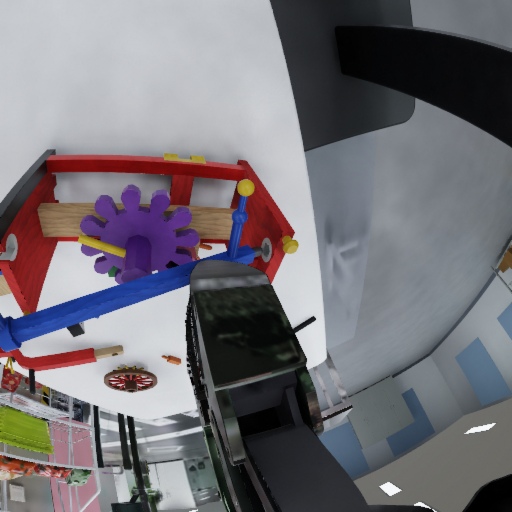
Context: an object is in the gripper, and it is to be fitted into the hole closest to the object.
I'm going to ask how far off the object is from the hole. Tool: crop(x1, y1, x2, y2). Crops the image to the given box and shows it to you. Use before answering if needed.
crop(200, 180, 300, 280)
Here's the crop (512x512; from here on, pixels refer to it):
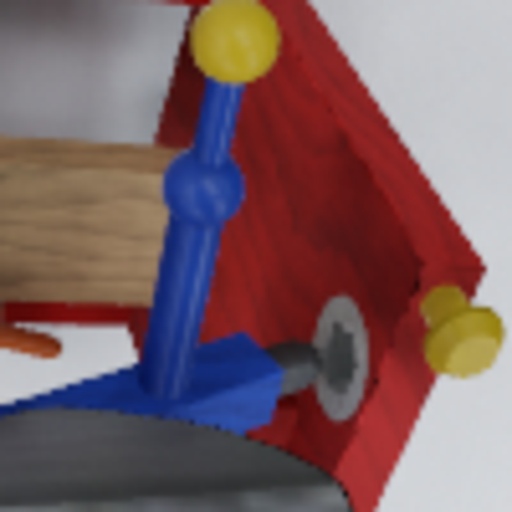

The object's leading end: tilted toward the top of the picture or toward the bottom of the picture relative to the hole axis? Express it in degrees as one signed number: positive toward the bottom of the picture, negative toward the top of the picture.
-15

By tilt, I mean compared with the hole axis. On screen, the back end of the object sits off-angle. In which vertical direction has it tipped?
Down

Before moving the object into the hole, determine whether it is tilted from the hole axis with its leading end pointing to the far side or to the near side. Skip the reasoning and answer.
far side

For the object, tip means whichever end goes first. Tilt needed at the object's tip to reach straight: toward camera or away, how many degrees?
Toward, 12°
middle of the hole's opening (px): (341, 358)
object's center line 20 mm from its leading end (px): (172, 404)
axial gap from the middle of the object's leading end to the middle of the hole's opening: 4 mm
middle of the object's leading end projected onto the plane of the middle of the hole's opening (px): (342, 359)
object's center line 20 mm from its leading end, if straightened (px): (151, 356)
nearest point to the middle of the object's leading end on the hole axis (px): (311, 357)
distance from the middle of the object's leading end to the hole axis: 0 mm
